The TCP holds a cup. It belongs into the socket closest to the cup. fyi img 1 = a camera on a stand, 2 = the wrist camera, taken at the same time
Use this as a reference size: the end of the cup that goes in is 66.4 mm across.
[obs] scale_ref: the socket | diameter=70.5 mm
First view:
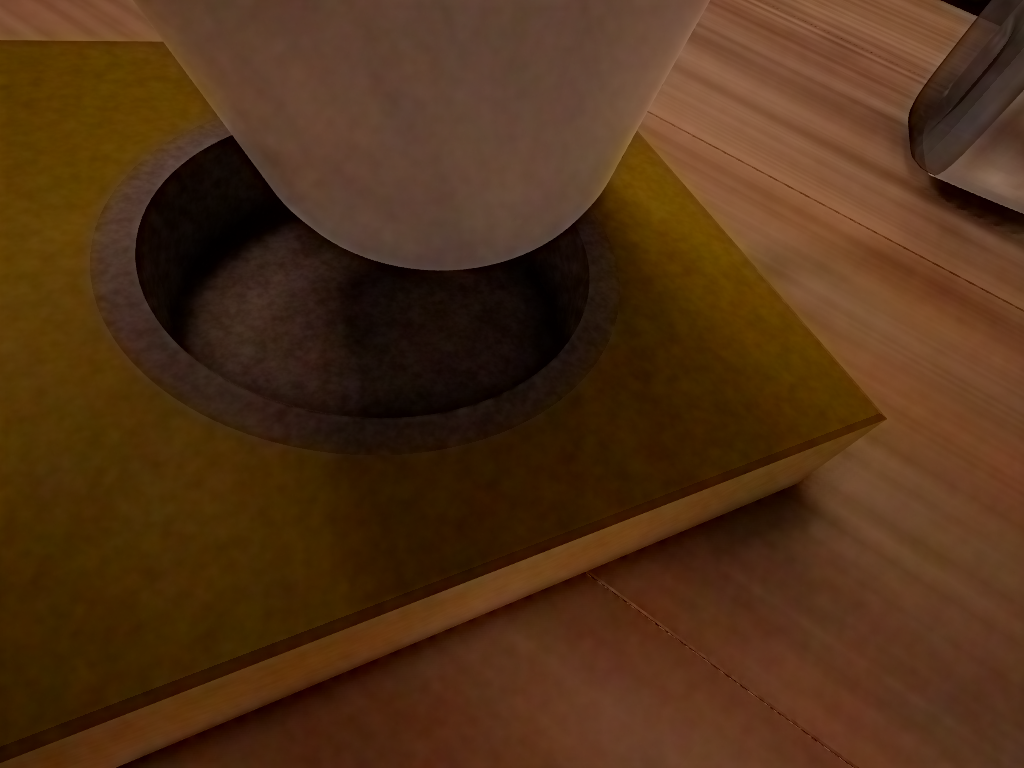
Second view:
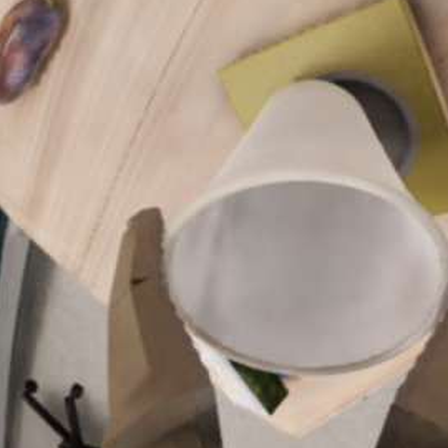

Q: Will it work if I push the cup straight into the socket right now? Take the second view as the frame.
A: No. Swing the cup's rear end 15° to the left and 7° toward the top of the picture, pivoting on its leading end. Move the cup 20.0 mm to the right and 7.1 mm toward the bottom of the picture. Then guide it straight in.
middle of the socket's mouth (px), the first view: (383, 235)
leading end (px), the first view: (441, 120)
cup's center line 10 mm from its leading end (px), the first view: (438, 69)
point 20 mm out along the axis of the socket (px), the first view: (386, 120)
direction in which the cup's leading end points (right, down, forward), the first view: [-0.07, 0.35, 0.94]
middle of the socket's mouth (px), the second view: (350, 137)
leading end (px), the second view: (313, 128)
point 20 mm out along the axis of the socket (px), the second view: (342, 150)
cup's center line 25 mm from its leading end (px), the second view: (312, 150)
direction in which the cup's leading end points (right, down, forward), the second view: [0.01, -0.50, 0.86]
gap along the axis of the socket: 10.1 mm
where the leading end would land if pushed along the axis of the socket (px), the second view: (317, 122)
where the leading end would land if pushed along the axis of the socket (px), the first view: (436, 171)
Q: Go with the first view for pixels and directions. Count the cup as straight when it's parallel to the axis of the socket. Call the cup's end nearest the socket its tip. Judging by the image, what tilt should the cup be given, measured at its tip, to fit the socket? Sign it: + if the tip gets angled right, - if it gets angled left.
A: -8°
